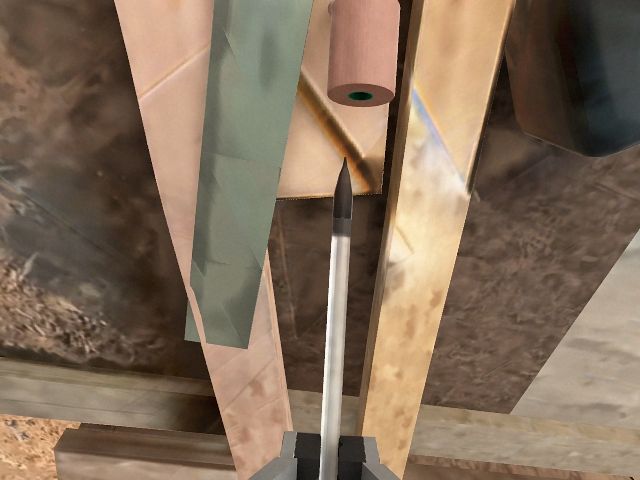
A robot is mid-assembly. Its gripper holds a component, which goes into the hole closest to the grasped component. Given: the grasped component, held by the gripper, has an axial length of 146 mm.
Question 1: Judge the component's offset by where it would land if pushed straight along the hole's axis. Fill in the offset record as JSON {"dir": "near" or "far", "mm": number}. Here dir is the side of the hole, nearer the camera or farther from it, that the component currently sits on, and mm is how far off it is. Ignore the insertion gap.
{"dir": "far", "mm": 3.4}
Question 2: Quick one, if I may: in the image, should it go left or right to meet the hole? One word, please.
right
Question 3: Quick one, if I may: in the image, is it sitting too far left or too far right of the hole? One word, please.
left
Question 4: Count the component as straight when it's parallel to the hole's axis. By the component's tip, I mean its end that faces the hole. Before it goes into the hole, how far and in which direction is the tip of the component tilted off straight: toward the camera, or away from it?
3° away from the camera
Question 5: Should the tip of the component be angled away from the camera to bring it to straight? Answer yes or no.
no
